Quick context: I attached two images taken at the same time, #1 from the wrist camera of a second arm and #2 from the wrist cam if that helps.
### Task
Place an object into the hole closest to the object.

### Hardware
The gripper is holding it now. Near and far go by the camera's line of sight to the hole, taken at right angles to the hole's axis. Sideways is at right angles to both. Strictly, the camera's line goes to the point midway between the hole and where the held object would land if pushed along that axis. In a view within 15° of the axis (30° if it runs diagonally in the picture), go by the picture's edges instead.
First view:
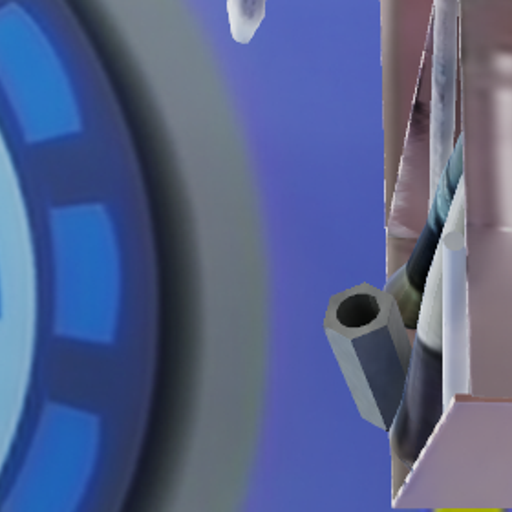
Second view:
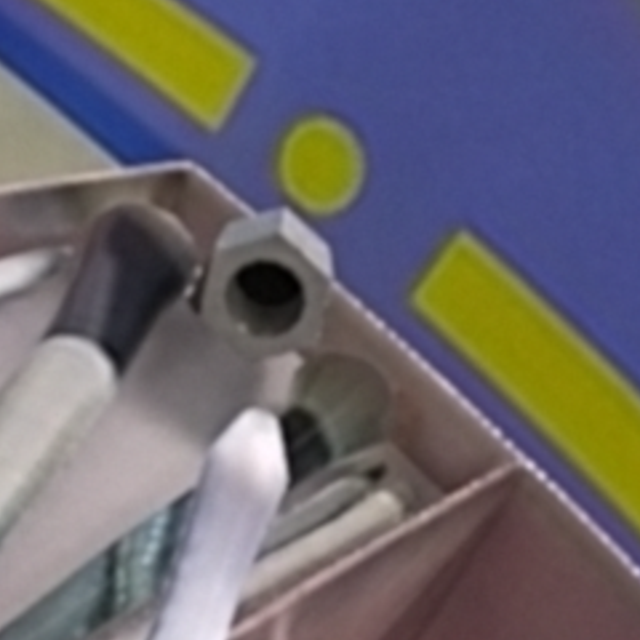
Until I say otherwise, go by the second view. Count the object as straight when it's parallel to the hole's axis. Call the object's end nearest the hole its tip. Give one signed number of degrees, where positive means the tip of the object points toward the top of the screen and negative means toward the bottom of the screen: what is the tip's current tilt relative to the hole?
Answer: 26
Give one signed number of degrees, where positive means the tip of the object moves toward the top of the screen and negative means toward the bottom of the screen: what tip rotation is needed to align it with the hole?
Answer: -26
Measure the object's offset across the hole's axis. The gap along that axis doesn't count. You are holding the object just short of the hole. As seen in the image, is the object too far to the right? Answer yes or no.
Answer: Yes
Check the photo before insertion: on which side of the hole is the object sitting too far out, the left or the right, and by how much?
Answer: The right, 2.3 mm
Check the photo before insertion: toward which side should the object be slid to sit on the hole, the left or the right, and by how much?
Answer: The left, 2.3 mm
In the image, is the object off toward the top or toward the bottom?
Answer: Top
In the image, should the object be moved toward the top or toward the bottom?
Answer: Bottom
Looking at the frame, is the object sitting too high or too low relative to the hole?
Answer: Too high
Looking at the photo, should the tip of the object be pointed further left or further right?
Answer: It should be pointed further left.
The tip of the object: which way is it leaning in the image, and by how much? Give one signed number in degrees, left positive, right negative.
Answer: -9°
